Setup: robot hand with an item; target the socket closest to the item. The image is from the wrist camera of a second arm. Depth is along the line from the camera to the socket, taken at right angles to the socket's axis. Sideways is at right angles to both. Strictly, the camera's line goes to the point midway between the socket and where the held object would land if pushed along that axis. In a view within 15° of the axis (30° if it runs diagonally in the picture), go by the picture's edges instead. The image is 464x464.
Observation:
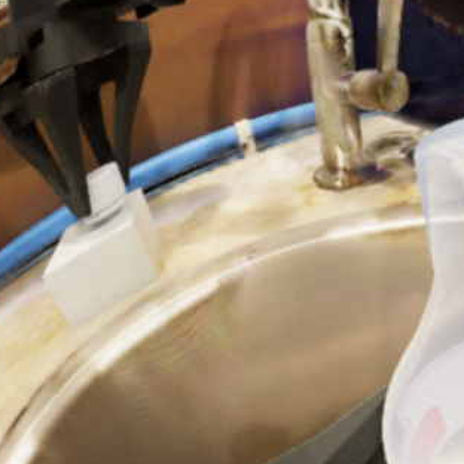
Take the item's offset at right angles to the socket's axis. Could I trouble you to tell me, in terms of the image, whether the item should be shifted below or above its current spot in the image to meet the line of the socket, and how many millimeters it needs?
Below, 4.5 mm
